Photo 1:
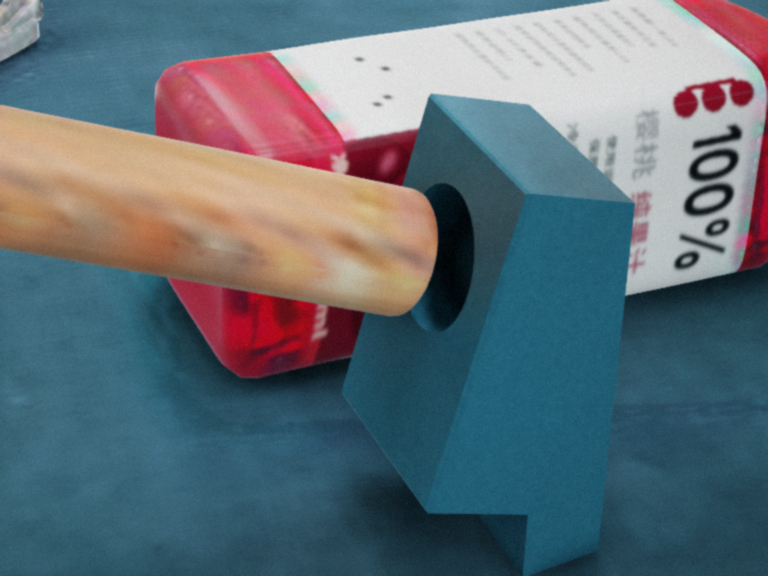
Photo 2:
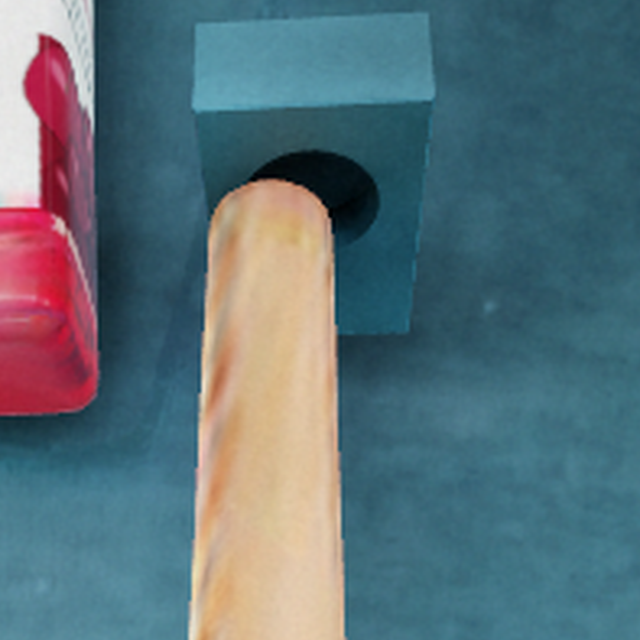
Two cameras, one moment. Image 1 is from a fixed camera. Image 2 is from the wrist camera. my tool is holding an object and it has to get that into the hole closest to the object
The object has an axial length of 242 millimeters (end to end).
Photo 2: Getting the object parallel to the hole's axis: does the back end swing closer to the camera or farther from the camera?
Farther
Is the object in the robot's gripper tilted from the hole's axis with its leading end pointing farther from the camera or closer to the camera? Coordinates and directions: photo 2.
Farther
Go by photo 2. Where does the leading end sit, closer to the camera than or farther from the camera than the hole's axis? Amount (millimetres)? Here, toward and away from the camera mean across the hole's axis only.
4 mm farther
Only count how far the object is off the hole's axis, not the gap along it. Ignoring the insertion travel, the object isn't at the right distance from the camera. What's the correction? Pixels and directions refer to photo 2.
Bring it closer to the camera.
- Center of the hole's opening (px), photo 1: (436, 258)
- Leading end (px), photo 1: (405, 254)
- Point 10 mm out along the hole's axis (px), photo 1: (391, 255)
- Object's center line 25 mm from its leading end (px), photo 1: (296, 233)
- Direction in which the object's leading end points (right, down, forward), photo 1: [0.85, 0.15, 0.50]
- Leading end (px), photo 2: (270, 228)
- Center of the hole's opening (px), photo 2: (309, 206)
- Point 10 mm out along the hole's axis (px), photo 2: (309, 243)
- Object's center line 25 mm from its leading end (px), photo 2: (270, 312)
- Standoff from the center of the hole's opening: 2 mm
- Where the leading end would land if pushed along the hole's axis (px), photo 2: (270, 220)
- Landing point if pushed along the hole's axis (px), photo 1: (415, 254)
